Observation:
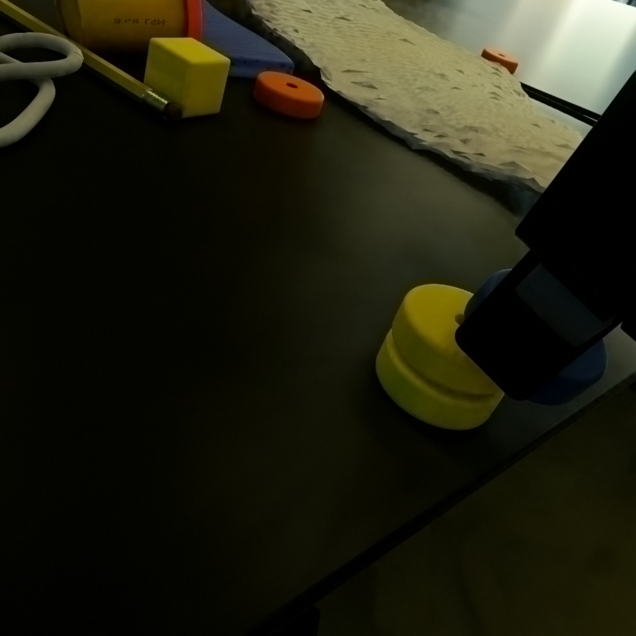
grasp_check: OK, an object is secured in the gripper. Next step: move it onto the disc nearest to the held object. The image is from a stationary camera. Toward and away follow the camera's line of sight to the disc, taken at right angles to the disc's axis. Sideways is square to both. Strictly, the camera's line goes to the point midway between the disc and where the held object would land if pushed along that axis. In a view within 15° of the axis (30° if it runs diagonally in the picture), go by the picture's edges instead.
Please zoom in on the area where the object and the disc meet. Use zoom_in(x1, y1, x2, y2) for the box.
zoom_in(246, 180, 636, 570)
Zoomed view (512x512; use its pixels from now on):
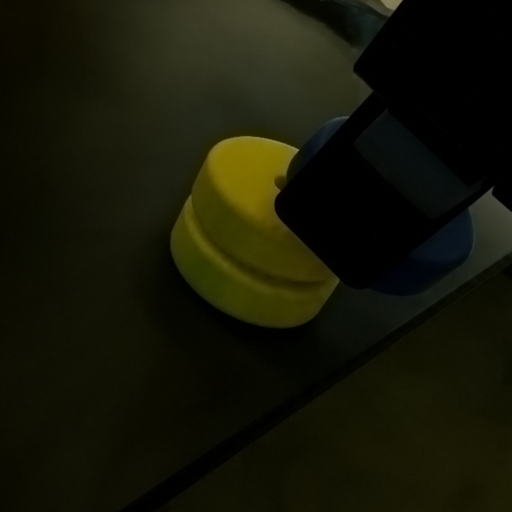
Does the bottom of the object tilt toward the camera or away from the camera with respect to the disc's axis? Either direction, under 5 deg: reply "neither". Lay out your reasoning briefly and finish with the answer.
Bottom at [362, 219]
10 mm back along its center line: [394, 189]
If it were straight, that would be at [387, 180]
The difference has a component of 3.0 px toward the camera
At about 2.34 px/mm, that's 3.0 / 2.34 = 1.3 mm
Its back end leans asin(1.3 / 10) = 7° that way, so its bottom points away from the camera
Final answer: away
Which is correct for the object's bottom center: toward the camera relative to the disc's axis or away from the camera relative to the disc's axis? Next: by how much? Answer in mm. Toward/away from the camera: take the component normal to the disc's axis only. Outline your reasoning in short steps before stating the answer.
Bottom at [362, 219], disc at [289, 186]
Gap along the axis ≈ 4.3 mm
Pushed straight on, it lands at [351, 235]
Its miss has a component of 11.3 px toward the camera
Scale that way ≈ 2.43 px/mm
Offset = 11.3 / 2.43 = 4.7 mm
Final answer: toward, 4.7 mm
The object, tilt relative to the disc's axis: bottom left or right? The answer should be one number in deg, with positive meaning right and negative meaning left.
-11
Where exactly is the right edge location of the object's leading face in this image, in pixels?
[436, 278]
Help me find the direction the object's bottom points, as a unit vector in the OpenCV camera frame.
[-0.39, 0.60, 0.70]
